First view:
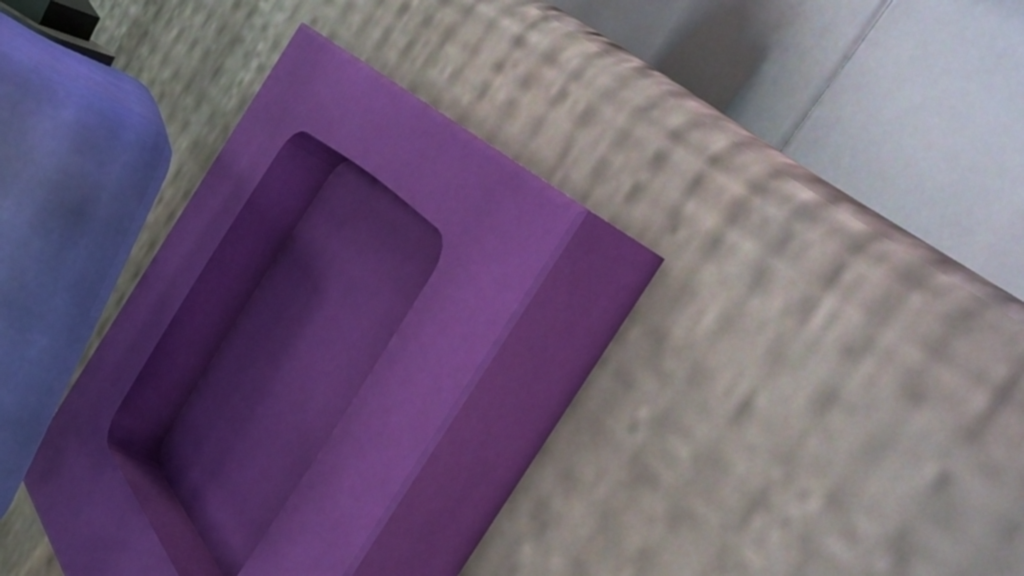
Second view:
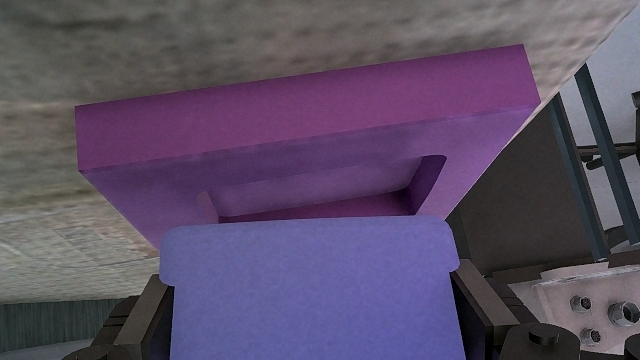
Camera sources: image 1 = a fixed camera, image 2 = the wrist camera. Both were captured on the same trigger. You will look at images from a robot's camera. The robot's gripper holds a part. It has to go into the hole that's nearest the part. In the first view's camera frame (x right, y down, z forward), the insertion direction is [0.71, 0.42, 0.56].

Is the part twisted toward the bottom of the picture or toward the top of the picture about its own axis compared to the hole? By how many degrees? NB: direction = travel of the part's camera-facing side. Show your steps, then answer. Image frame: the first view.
Across its leading end, its midline runs from [6, 460] to [168, 115]
Matched to the hole, that would run from [6, 461] to [168, 115]
So it's rolled about 0°
Answer: 0°
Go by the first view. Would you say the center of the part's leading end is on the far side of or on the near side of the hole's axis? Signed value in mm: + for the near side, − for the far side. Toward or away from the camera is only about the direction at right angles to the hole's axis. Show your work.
The first view: leading end at [85, 290], hole at [257, 347]
The second view: leading end at [309, 274], hole at [322, 207]
Let g be the gap along the axis, d the offset away from the first view's camera, and s the offset downward in the first view
s ≈ 4.3 mm
In the first view it looks 31.4 mm out along the axis: 0.89 g + 0.46 d = 31.4
In the second view it looks 17.9 mm out along the axis: 0.96 g - 0.27 d + 0.04 s = 17.9
Solving: g = 24.4 mm, d = 21.1 mm
Answer: -21.1
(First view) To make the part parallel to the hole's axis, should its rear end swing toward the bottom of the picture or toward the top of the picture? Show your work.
Leading end at [85, 290]
10 mm back along its center line: [31, 268]
If it were straight, that would be at [36, 266]
The difference has a component of 3.9 px toward the bottom of the picture
At about 5.78 px/mm, that's 3.9 / 5.78 = 0.7 mm
Its rear end leans asin(0.7 / 10) = 4° that way, so its leading end points toward the top of the picture
Answer: Up
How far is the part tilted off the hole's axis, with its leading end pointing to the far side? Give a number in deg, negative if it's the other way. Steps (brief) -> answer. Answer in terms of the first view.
If it were straight, the part would be seen about 69° from end-on
It's seen about 83° from end-on
Its rear end leans 83 - 69 = 14° to the far side, so its leading end points to the near side
Answer: -14
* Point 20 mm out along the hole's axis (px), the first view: [162, 300]
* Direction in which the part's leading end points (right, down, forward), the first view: [0.86, 0.38, 0.34]
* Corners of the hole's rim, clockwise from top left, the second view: [192, 190], [457, 150], [412, 219], [223, 249]
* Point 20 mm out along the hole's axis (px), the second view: [333, 267]
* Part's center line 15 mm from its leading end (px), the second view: [311, 325]
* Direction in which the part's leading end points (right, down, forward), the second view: [-0.05, -0.84, 0.53]
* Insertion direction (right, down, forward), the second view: [-0.17, -0.94, 0.31]
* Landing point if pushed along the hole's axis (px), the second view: [295, 193]
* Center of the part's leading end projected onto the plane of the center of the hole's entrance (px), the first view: [198, 345]
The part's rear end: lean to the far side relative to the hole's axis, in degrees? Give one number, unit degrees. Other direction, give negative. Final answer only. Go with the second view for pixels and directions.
-14
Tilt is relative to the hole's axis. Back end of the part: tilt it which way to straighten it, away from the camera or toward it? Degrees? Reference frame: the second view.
Away from the camera, 14°
